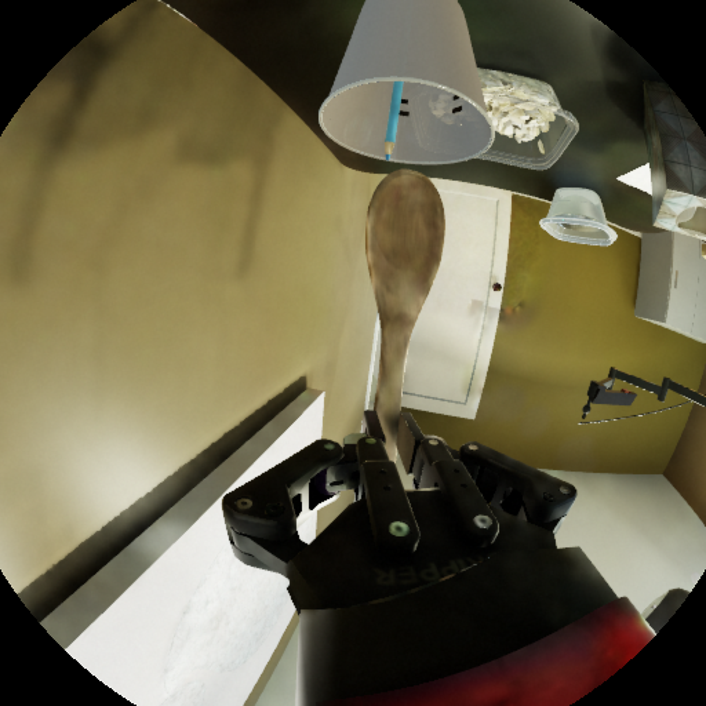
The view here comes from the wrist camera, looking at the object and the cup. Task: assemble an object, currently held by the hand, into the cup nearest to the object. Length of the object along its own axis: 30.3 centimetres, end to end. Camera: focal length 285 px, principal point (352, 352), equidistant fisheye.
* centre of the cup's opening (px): (406, 131)
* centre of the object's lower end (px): (411, 171)
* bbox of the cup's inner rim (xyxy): [321, 82, 490, 163]
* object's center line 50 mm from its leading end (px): (406, 249)
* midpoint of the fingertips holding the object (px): (385, 425)
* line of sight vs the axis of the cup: 60°
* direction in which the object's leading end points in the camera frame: [0.09, -0.99, -0.14]
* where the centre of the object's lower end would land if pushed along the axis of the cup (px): (413, 142)
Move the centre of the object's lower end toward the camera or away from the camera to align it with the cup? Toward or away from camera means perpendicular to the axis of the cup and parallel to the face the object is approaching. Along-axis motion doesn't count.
toward
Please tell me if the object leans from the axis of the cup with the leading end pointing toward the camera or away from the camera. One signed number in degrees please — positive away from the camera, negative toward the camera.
7
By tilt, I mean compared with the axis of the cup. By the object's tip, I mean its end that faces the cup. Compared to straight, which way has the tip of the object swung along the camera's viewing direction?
Away from the camera
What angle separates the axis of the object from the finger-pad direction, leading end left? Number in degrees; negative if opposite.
-1
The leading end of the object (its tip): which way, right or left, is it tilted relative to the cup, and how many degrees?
Left, 2°
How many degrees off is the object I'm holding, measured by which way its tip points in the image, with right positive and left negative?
-2°
